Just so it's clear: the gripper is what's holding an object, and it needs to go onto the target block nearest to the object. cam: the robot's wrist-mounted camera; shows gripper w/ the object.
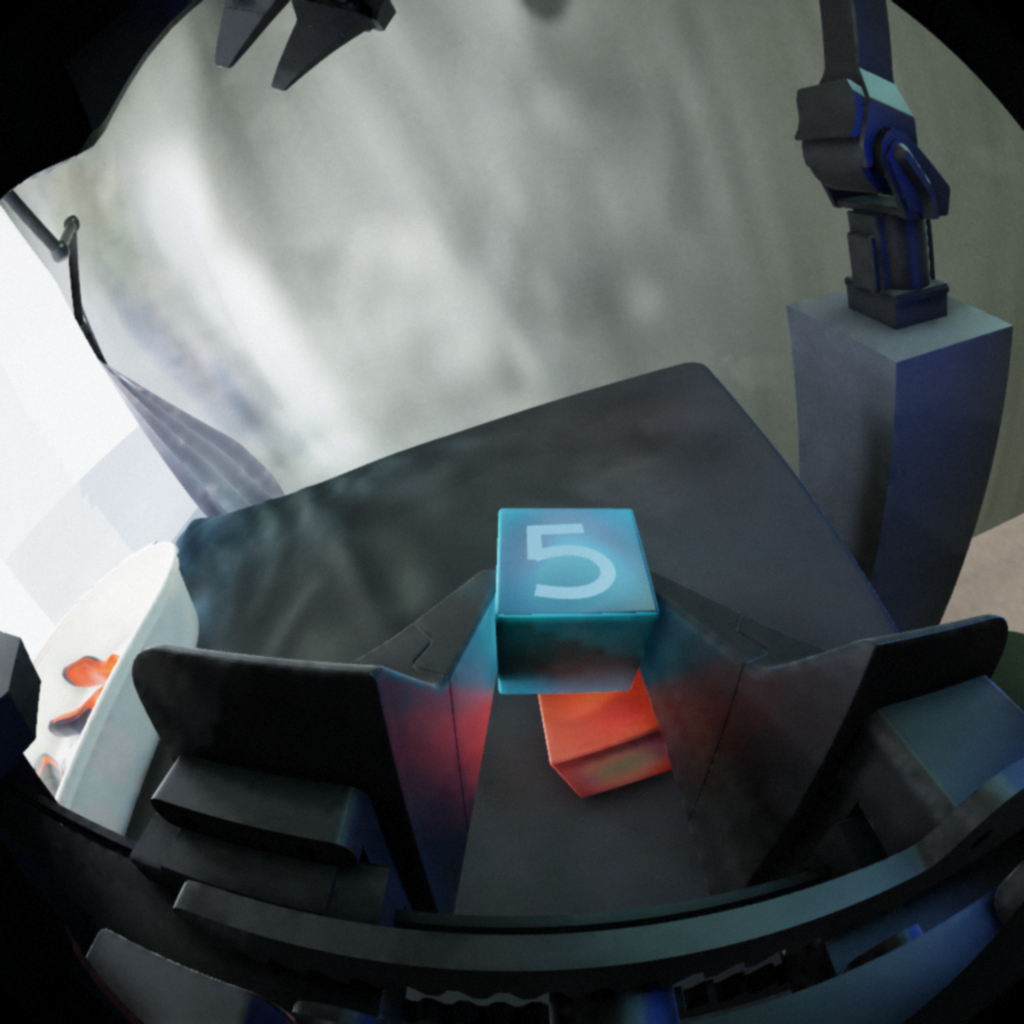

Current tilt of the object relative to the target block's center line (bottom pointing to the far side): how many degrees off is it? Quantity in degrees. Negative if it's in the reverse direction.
10.0

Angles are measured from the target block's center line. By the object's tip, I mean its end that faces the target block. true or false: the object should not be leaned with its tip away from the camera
true

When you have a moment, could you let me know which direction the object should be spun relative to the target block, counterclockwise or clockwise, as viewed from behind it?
Counterclockwise

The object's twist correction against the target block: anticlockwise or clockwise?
The twist correction is anticlockwise.

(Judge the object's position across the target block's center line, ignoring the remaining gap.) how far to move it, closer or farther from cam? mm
closer, 9 mm

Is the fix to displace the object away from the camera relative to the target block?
No

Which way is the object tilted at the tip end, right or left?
Left

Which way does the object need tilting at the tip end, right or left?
Right
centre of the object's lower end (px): [561, 640]
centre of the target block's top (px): [595, 697]
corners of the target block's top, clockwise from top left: [532, 669], [635, 634], [669, 726], [548, 765]
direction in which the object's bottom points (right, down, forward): [0.00, 0.76, 0.65]
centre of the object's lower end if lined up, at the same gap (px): [578, 664]
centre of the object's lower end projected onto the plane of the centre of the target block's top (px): [579, 674]
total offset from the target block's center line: 9 mm
